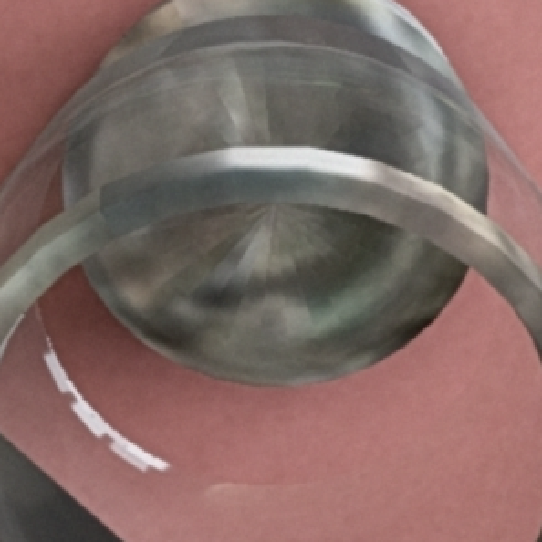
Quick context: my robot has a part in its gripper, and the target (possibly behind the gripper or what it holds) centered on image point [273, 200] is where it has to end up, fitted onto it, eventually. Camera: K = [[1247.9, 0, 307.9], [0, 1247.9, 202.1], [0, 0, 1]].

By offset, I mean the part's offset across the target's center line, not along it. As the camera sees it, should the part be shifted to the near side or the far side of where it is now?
the near side
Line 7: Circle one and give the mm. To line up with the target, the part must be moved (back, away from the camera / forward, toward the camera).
Forward, toward the camera, 5 mm
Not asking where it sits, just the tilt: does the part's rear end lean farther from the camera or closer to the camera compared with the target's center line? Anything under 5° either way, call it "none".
none
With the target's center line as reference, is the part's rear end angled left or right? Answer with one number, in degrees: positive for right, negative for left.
1
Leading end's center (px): (271, 274)
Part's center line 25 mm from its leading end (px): (271, 342)
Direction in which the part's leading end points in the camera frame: [-0.03, -0.28, 0.96]
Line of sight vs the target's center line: 17°
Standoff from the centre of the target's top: 21 mm
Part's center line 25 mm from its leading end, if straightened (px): (266, 343)
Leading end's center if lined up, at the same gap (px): (270, 242)
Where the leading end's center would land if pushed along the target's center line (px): (274, 230)
